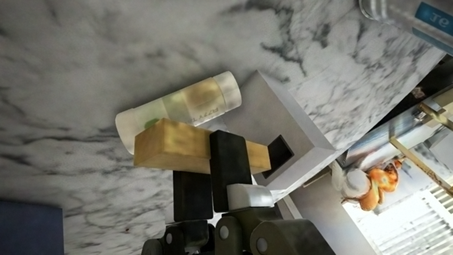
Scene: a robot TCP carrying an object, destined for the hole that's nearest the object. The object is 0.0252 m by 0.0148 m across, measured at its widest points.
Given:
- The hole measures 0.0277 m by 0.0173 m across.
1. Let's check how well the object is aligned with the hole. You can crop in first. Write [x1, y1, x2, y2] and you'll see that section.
[80, 5, 330, 255]
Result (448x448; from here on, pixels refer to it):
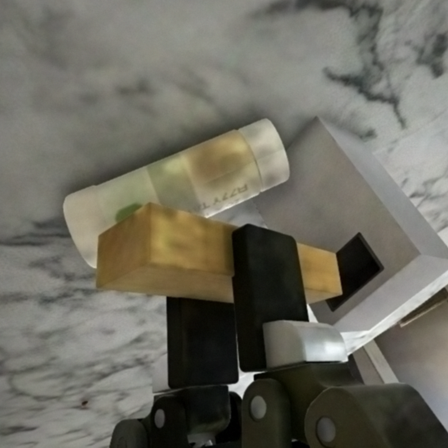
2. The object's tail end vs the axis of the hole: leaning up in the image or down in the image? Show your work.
Leading end at [311, 282]
50 mm back along its center line: [200, 261]
If it were straight, that would be at [199, 276]
The difference has a component of 14.4 px up in the image
At about 3.6 px/mm, that's 14.4 / 3.6 = 4.0 mm
Its tail end leans asin(4.0 / 50) = 5° that way, so its leading end points down in the image
Final answer: Up
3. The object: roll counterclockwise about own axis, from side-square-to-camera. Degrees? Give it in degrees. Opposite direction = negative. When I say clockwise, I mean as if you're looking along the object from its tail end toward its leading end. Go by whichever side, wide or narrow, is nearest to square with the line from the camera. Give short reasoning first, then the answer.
Across its leading end, its midline runs from [308, 262] to [314, 303]
Square to the camera, that would run from [314, 262] to [307, 303]
So it's rolled about 23° counterclockwise
Final answer: 23
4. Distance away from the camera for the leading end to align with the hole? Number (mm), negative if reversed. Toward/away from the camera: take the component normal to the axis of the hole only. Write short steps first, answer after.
Leading end at [311, 282], hole at [345, 272]
Gap along the axis ≈ 30.4 mm
Pushed straight in, it lands at [357, 285]
Its miss has a component of 12.6 px toward the camera
Scale that way ≈ 2.07 px/mm
Offset = 12.6 / 2.07 = 6.1 mm
Final answer: 6.1
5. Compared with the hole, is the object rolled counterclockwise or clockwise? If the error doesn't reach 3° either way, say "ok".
Clockwise
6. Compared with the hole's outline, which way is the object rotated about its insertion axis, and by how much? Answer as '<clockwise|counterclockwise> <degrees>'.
clockwise 21
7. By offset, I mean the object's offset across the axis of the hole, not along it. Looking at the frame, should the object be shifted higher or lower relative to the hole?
Higher
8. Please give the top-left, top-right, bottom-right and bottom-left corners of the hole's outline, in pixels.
[314, 275], [358, 235], [380, 269], [333, 308]
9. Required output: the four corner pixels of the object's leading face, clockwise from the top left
[282, 272], [336, 252], [343, 294], [287, 310]
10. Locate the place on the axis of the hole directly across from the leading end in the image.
[299, 268]
